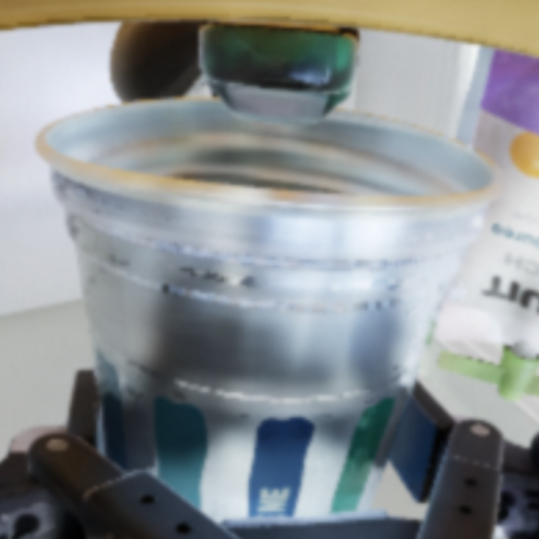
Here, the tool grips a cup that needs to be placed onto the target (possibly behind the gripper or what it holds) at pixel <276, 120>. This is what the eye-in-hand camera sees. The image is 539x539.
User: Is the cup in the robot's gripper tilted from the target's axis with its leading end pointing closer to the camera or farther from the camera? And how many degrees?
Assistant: farther, 1.4°
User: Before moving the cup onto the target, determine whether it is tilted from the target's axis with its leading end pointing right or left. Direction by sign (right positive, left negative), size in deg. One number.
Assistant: 0.5
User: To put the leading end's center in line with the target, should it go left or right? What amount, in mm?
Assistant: right, 0.7 mm
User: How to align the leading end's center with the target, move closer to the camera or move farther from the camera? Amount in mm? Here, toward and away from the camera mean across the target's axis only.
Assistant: Hard to tell from this view: probably between 8.0 mm closer and 5.0 mm farther. I'd look again from closer, or from another side.
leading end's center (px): (272, 128)
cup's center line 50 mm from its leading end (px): (255, 337)
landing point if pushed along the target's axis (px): (272, 118)
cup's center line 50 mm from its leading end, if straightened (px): (257, 335)
